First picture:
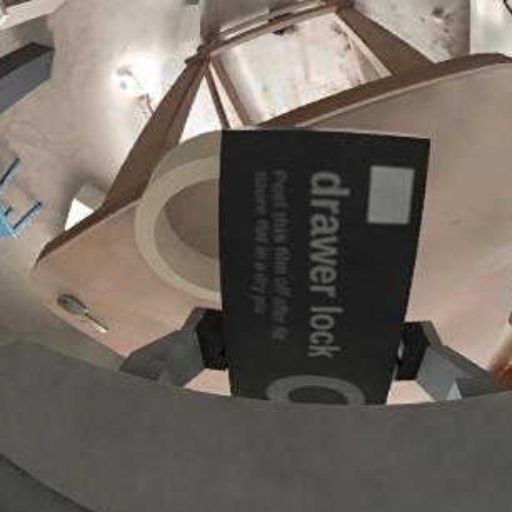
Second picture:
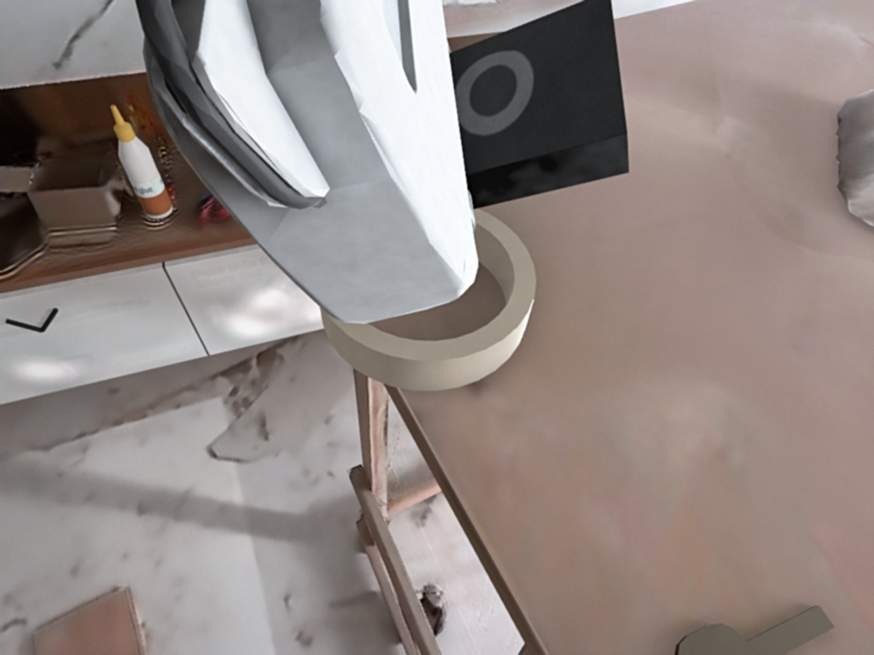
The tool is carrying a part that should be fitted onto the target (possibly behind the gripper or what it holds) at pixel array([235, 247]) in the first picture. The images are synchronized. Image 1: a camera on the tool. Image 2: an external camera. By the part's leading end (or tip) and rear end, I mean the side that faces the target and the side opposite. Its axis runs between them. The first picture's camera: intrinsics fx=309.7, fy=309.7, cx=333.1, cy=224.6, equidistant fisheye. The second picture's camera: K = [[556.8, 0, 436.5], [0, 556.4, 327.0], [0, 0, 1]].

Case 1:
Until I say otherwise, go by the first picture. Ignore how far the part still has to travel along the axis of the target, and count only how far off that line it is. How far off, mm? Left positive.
-28.2 mm
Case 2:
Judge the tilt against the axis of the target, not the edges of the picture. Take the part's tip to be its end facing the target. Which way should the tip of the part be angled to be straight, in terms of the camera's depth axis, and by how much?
Toward the camera, 23°
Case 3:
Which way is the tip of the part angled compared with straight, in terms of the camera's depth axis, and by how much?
Away from the camera, 23°
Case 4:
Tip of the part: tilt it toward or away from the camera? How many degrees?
Toward, 23°
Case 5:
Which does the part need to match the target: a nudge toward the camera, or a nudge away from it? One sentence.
It needs a nudge toward the camera.
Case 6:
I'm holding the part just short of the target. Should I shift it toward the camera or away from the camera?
I should shift it toward the camera.
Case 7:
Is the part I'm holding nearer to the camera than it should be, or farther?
It's farther than it should be.
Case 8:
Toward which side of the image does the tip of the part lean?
Right
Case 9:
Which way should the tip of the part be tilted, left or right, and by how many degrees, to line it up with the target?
Left, 10 degrees
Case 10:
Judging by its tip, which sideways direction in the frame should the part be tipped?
Left
